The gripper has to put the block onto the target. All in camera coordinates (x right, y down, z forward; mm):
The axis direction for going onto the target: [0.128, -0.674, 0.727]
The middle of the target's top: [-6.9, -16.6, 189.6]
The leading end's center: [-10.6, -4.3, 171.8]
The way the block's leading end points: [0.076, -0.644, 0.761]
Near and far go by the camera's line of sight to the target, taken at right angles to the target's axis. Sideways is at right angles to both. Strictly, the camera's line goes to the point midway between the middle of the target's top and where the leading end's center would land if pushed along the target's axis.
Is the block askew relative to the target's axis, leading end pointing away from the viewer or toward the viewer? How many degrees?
away, 3 degrees
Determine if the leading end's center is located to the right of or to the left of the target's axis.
left
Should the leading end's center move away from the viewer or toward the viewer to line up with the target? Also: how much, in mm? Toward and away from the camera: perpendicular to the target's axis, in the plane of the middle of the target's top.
away, 2.8 mm
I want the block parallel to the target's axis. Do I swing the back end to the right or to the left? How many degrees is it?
left, 2 degrees
